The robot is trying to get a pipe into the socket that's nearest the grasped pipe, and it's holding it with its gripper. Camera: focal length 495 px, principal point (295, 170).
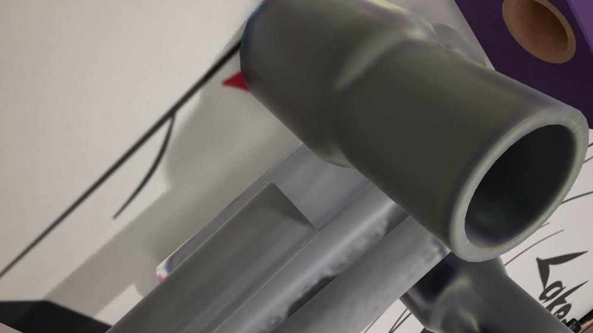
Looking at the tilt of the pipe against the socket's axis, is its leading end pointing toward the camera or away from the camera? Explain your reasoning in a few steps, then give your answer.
If it were straight, the pipe would be seen about 91° from end-on
It's seen about 89° from end-on
Its back end leans 91 - 89 = 2° toward the camera, so its leading end points away from the camera
Answer: away

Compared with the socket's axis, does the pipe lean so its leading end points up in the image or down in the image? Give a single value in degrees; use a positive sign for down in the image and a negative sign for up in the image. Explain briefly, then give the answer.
Leading end at (295, 206)
30 mm back along its center line: (212, 283)
If it were straight, that would be at (210, 280)
The difference has a component of 3.7 px down in the image
At about 3.77 px/mm, that's 3.7 / 3.77 = 1.0 mm
Its back end leans asin(1.0 / 30) = 2° that way, so its leading end points up in the image
Answer: -2

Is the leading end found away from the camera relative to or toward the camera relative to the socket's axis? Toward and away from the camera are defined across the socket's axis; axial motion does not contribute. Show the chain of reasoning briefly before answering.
Leading end at (295, 206), socket at (536, 28)
Gap along the axis ≈ 83.5 mm
Pushed straight in, it lands at (526, 5)
Its miss has a component of 8.1 px toward the camera
Scale that way ≈ 2.13 px/mm
Offset = 8.1 / 2.13 = 3.8 mm
Answer: toward
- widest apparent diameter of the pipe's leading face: 72 px
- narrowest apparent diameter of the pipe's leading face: 1 px
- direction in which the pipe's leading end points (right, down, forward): [0.73, -0.68, 0.06]
